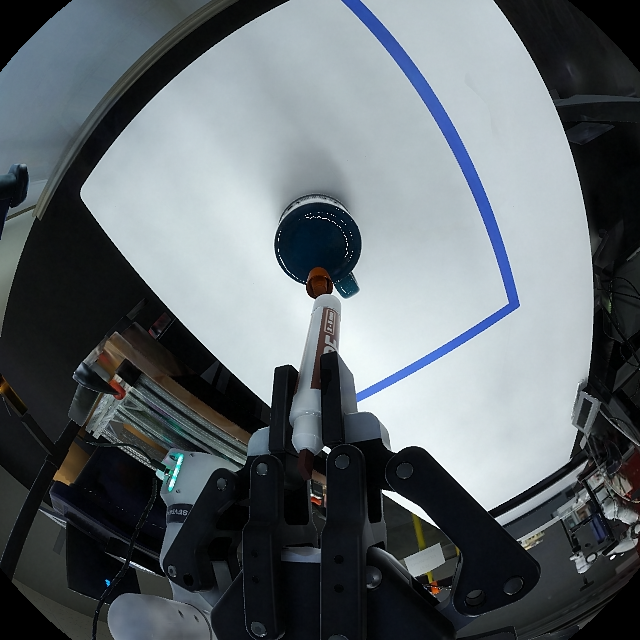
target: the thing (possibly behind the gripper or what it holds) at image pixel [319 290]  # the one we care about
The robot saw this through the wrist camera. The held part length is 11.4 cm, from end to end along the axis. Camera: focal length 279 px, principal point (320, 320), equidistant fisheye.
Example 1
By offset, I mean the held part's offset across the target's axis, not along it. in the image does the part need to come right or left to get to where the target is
left
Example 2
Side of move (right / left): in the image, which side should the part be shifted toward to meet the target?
Left
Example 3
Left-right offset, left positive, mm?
-4 mm
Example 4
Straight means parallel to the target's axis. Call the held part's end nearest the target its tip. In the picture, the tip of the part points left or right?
right
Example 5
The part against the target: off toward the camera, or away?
away
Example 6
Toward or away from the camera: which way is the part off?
Away from the camera
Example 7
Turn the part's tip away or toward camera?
away
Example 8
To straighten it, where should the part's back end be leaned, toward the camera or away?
It should be leaned toward the camera.
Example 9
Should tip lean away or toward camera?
away
